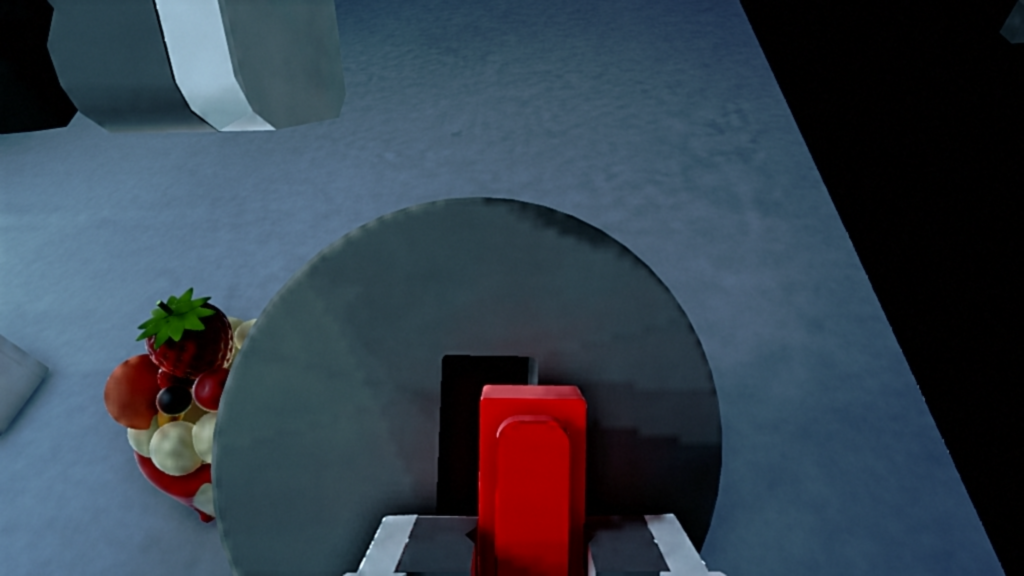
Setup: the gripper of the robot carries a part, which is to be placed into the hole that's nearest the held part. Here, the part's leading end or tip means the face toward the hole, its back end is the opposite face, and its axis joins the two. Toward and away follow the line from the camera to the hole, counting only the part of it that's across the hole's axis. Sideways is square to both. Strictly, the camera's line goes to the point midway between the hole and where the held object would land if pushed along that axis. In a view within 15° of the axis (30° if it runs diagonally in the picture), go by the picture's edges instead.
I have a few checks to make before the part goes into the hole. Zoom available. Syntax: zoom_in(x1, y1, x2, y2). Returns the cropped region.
zoom_in(260, 166, 670, 576)
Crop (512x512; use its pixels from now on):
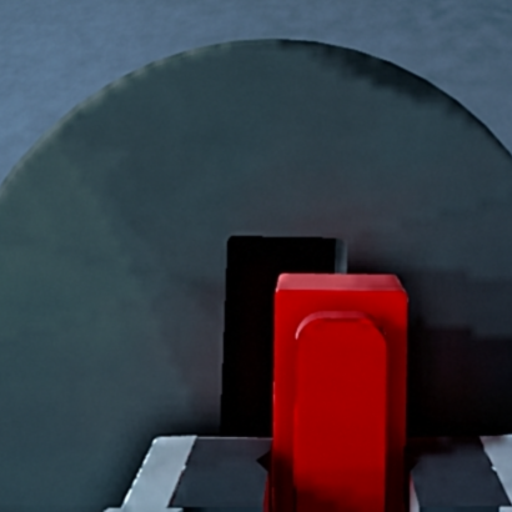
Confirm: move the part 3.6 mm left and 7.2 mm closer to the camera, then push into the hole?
Not yet. Swing the part's back end 10° right, pivoting on its leading end. Then make that move, and slide it straight in.
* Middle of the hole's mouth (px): (284, 355)
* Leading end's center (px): (336, 391)
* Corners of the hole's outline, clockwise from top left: (227, 235), (347, 238), (340, 473), (218, 478)
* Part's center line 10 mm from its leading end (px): (339, 421)
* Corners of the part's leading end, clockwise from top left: (278, 273), (398, 274), (395, 509), (275, 507)
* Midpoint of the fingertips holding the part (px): (336, 483)
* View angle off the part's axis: 20°
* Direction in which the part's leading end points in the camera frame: [0.00, 0.00, 1.00]
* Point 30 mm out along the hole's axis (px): (324, 434)
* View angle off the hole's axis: 15°
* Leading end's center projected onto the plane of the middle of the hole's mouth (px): (332, 385)
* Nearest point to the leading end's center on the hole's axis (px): (287, 360)
